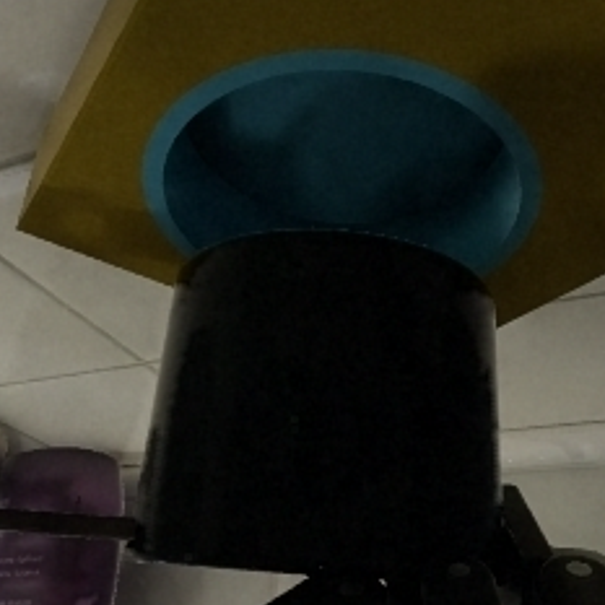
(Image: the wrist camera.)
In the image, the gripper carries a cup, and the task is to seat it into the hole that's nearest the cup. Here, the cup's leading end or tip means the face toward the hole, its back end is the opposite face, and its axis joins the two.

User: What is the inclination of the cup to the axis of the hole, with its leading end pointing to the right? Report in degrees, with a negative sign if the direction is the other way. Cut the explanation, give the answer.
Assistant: 1
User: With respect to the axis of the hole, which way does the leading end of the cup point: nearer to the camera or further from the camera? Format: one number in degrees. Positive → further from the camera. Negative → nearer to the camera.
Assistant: -11
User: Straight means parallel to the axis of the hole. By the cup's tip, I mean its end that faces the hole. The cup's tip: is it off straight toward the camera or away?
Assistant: Toward, by 11°.
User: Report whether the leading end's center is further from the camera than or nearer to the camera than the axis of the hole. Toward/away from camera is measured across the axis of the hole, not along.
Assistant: Further
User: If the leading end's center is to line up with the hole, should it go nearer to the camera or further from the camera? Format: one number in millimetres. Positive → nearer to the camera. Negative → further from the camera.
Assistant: 13.5
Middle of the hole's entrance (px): (340, 211)
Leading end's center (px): (335, 291)
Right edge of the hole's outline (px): (516, 219)
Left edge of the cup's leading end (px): (183, 280)
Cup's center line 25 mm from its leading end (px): (327, 399)
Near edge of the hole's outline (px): (347, 69)
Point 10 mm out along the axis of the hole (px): (338, 249)
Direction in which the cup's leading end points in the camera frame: [0.07, -0.97, 0.23]
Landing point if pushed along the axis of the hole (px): (337, 247)
